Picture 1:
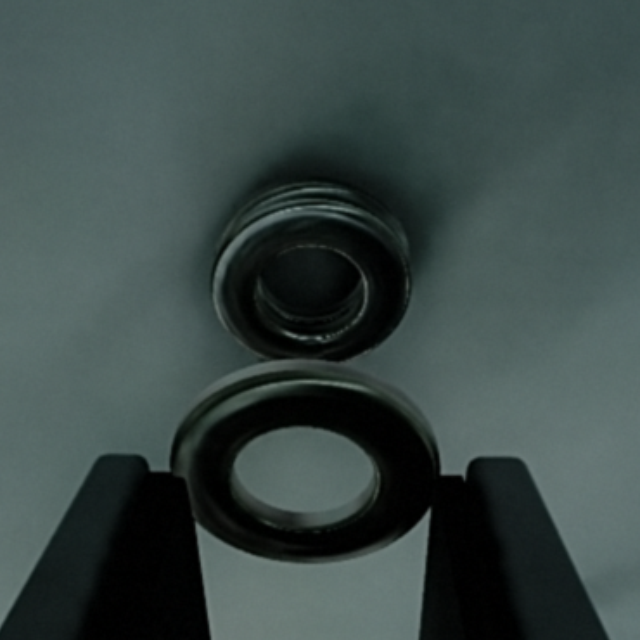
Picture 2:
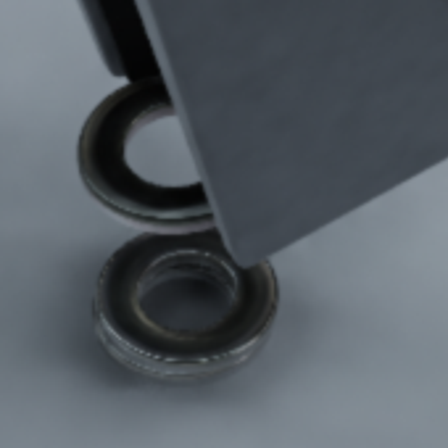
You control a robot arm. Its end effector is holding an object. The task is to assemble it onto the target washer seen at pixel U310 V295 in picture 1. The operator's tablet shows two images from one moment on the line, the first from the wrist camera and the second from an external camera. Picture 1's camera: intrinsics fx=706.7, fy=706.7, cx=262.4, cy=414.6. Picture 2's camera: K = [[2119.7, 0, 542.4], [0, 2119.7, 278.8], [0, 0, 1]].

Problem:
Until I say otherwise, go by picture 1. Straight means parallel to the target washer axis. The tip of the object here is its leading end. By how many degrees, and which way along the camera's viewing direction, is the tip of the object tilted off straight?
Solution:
4° away from the camera

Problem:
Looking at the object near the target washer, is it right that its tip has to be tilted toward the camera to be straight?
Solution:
Yes

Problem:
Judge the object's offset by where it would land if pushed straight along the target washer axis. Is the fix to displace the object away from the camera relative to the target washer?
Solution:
Yes

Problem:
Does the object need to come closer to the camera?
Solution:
No.
